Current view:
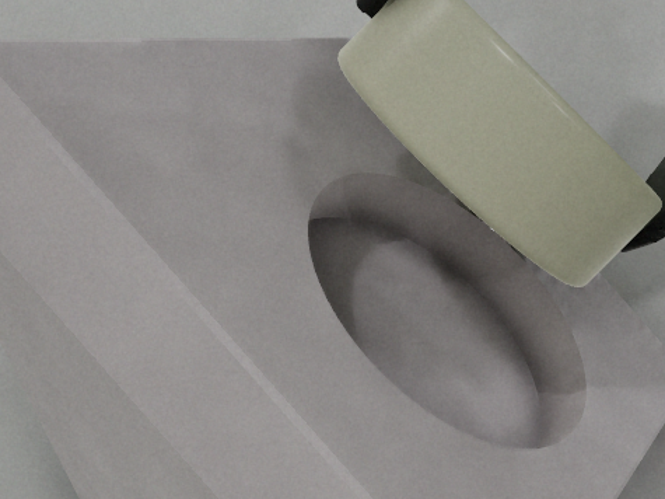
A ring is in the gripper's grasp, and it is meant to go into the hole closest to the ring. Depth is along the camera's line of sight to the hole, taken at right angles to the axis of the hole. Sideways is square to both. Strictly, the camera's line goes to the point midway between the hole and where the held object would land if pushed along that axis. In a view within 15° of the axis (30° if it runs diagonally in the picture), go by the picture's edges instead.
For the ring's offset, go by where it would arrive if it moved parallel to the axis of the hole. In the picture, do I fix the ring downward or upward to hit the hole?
Fix it downward in the picture.

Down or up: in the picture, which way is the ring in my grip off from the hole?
up

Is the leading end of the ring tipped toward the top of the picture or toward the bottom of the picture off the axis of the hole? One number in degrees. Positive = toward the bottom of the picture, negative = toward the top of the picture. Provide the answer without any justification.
+1

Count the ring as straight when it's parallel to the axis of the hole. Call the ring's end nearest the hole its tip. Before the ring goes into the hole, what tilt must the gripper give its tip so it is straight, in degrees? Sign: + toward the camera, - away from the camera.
-18°

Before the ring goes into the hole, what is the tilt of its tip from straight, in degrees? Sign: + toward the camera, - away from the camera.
+18°

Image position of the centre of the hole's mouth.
(460, 302)

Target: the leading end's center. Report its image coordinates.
(463, 176)

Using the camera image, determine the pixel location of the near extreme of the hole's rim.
(391, 382)

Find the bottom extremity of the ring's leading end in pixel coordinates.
(580, 288)

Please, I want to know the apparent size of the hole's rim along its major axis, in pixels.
348 px

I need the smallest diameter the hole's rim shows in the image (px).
179 px

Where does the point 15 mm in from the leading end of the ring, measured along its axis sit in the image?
(536, 102)

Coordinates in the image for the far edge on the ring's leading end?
(479, 169)

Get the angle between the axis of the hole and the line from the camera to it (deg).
60 deg

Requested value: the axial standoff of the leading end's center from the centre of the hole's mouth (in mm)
14 mm

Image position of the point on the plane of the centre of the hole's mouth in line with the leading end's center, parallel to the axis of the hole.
(402, 237)
